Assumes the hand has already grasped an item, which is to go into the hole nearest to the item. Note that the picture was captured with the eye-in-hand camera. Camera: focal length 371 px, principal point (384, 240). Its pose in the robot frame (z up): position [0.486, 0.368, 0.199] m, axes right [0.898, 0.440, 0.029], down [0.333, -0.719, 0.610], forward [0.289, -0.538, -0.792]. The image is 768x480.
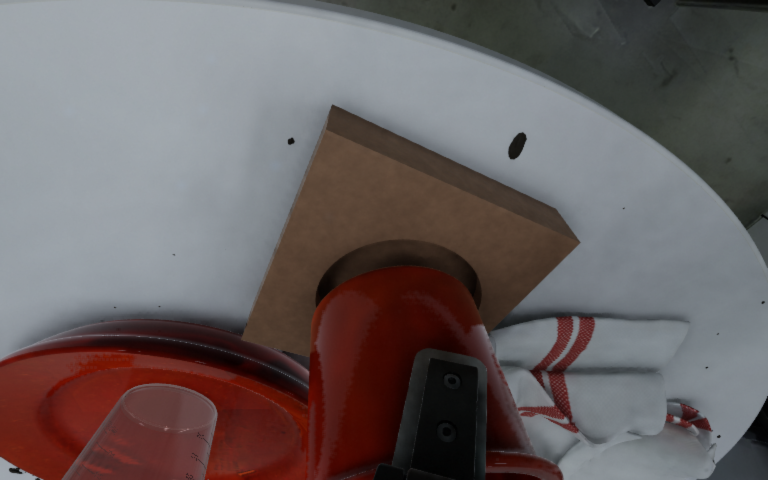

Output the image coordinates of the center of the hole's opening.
(398, 304)
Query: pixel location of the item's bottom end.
(393, 318)
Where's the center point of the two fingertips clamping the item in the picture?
(446, 376)
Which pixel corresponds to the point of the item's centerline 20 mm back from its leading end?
(399, 354)
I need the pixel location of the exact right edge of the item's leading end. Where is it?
(469, 307)
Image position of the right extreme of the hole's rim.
(481, 299)
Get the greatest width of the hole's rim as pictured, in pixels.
166
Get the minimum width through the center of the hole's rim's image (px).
114
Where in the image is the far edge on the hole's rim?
(401, 354)
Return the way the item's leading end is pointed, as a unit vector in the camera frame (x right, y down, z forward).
[-0.13, -0.66, 0.74]
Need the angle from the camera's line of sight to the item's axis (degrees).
54
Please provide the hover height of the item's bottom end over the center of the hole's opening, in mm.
7.2
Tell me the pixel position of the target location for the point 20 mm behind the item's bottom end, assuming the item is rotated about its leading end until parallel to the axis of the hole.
(395, 352)
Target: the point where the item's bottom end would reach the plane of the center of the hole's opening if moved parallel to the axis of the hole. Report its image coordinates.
(392, 307)
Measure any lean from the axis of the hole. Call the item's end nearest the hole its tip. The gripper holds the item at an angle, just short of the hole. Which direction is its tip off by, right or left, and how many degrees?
Left, 5 degrees
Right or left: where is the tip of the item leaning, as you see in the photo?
left
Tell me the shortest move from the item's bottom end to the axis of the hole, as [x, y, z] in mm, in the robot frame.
[2.1, 2.9, 0.0]
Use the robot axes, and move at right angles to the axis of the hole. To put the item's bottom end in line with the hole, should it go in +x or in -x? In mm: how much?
2.1 mm +x
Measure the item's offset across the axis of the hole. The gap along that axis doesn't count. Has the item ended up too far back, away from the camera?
Yes
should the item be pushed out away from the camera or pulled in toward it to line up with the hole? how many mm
pulled in toward the camera, 1.5 mm
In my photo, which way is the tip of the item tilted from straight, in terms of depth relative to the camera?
Toward the camera
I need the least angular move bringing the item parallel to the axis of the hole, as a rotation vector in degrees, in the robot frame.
[-1, -7, 0]
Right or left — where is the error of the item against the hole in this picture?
Left
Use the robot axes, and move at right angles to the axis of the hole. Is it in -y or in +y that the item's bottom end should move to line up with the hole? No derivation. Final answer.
+y
